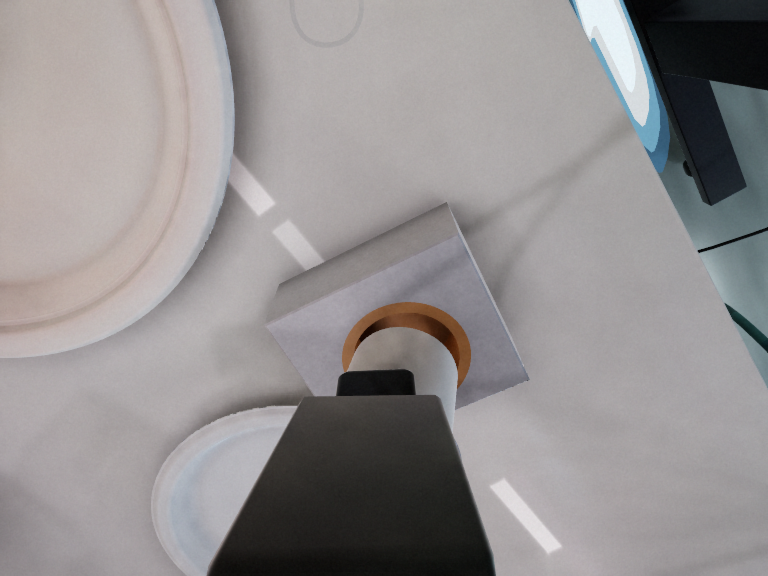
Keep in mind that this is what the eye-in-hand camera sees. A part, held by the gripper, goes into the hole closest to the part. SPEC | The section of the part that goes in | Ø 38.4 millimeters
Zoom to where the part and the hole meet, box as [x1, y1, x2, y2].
[310, 230, 520, 440]
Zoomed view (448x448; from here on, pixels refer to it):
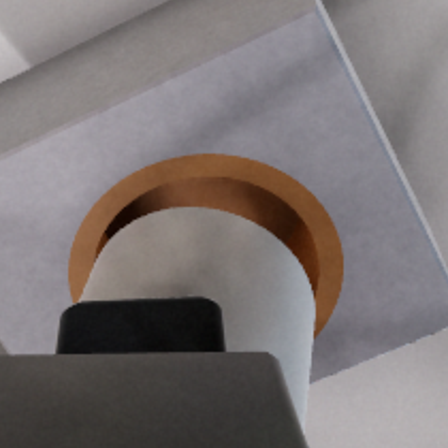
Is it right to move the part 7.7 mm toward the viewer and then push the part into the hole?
No. That move goes the wrong way. Swing the part's tail end 11° to the right, pivoting on its leading end. Shift the part 7.7 mm away from the viewer. Then guide it straight in.
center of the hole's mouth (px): [206, 275]
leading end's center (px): [201, 302]
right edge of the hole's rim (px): [319, 267]
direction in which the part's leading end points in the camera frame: [0.18, -0.43, 0.88]
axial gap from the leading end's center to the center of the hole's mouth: 19.6 mm
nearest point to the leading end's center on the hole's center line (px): [211, 339]
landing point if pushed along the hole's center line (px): [196, 241]
